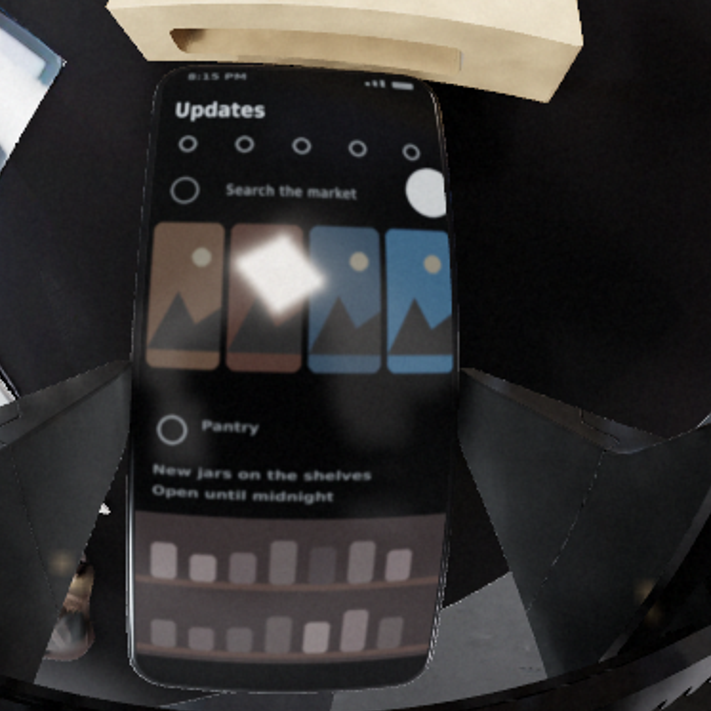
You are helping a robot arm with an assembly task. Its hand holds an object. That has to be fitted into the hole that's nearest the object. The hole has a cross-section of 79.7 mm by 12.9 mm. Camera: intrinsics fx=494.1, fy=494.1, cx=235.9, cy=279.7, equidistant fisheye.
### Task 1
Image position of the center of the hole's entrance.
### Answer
(311, 45)
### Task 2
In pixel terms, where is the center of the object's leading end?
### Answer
(298, 72)
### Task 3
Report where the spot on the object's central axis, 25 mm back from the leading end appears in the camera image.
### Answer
(300, 154)
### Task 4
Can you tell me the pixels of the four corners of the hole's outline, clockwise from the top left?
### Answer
(165, 28), (466, 49), (459, 77), (181, 53)
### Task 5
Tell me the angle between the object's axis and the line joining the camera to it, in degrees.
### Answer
55
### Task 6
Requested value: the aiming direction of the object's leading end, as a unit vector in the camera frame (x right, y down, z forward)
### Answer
[0.04, -0.98, 0.19]
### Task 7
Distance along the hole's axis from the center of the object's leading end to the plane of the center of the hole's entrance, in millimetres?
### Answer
6.2 mm
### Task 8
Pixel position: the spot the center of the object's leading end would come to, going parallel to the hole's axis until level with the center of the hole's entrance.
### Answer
(302, 53)
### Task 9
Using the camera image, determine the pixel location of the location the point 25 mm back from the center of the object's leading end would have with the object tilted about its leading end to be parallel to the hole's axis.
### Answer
(282, 155)
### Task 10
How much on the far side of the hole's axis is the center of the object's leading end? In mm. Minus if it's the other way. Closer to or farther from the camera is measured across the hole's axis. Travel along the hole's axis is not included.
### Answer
+4.8
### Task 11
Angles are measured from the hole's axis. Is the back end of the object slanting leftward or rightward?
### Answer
It slants rightward.
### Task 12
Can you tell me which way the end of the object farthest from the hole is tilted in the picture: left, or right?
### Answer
Right
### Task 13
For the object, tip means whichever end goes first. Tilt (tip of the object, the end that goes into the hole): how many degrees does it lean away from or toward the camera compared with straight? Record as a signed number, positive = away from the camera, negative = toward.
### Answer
4°
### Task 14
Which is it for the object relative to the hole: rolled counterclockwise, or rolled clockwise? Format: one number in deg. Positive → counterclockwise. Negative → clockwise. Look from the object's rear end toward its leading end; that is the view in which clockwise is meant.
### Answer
-12
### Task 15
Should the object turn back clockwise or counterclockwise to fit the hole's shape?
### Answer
counterclockwise
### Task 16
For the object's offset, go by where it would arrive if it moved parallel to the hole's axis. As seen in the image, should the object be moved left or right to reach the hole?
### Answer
Right
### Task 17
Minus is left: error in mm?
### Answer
-2.0 mm
